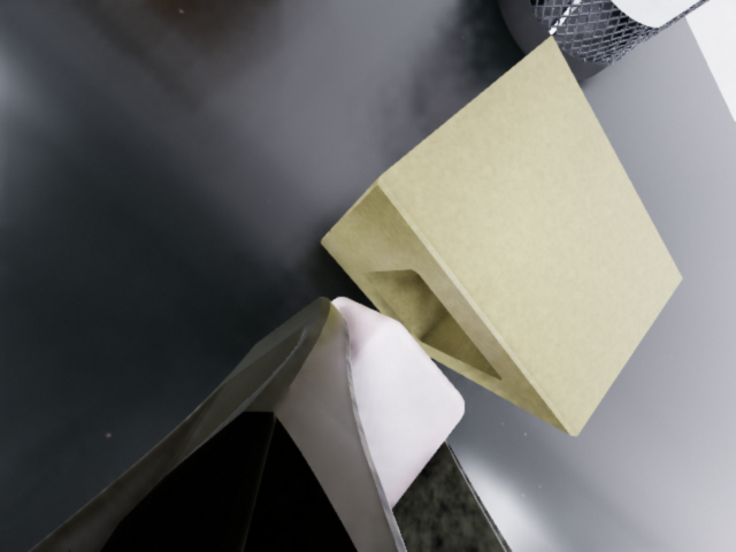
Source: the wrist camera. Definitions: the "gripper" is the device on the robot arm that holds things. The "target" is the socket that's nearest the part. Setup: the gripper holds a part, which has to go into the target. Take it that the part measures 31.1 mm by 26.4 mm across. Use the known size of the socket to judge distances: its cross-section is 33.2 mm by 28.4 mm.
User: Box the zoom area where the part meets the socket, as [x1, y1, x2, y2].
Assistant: [320, 160, 620, 460]
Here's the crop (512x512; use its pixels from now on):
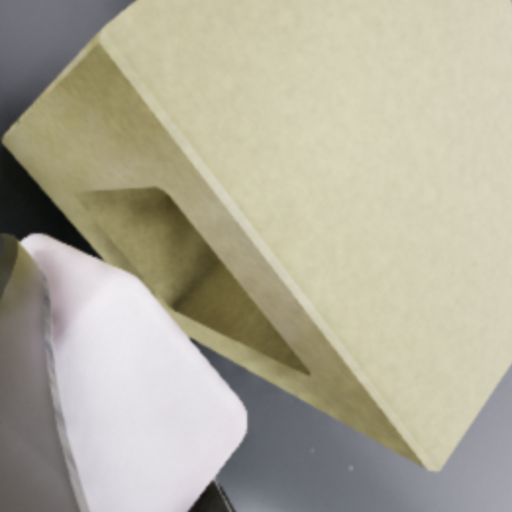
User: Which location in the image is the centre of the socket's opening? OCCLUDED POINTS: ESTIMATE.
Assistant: (167, 266)
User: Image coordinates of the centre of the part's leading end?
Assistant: (130, 306)
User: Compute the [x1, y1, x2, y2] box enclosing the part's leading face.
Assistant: [39, 226, 260, 420]
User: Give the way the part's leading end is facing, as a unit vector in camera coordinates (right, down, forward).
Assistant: [0.70, -0.67, 0.24]
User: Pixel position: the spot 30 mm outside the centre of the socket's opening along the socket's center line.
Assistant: (6, 433)
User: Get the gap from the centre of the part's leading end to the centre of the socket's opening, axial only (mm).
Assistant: 8
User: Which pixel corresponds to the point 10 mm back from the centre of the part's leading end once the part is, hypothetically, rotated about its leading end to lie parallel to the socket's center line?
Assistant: (77, 360)
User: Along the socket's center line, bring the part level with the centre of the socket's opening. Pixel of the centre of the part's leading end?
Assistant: (168, 266)
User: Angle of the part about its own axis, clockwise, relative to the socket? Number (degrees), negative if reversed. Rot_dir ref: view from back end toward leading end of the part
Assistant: 6
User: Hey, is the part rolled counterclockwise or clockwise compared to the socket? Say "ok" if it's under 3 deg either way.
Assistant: Clockwise
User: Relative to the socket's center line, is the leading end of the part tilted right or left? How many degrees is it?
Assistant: 1 deg left
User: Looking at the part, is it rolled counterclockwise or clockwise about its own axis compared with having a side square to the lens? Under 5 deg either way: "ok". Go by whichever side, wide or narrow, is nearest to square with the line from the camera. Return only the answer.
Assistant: Clockwise
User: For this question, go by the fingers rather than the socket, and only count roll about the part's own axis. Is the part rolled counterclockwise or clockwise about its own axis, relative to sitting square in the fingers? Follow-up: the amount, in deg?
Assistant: 1 deg counterclockwise
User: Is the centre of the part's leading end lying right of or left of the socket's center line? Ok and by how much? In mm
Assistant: 0 mm
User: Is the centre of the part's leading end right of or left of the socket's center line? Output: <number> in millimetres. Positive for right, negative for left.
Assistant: 0
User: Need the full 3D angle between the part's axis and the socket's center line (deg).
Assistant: 1
